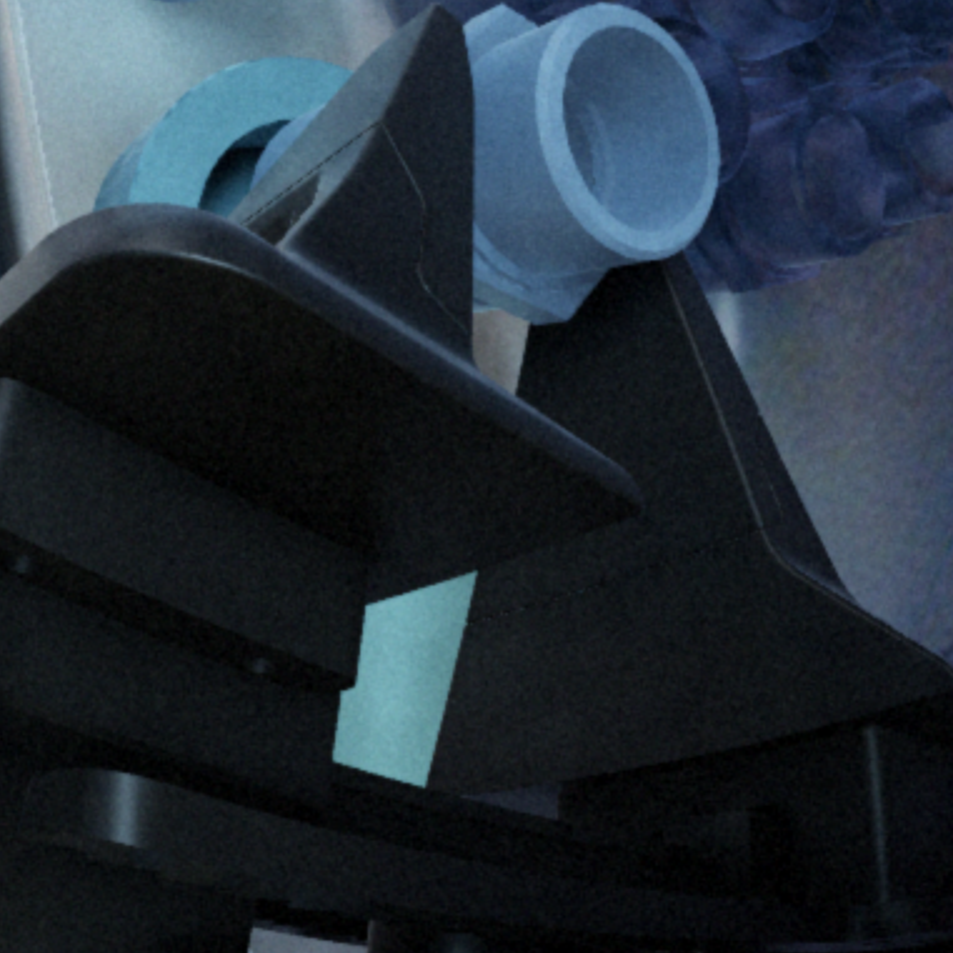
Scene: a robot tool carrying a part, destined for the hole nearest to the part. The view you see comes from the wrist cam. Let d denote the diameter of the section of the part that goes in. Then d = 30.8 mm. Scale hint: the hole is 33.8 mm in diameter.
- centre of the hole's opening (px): (309, 234)
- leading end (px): (346, 217)
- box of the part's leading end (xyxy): [245, 109, 436, 329]
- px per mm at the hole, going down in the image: 7.0
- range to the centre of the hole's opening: 15.1 cm
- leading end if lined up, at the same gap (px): (326, 228)
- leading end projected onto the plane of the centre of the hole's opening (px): (329, 224)
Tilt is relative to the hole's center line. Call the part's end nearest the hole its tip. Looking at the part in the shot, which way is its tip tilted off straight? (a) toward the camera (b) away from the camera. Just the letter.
a
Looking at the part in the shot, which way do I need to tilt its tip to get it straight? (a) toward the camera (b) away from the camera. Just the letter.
b
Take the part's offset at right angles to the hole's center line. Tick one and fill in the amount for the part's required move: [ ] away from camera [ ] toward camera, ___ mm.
Toward camera, 3.5 mm
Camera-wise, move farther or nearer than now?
Nearer
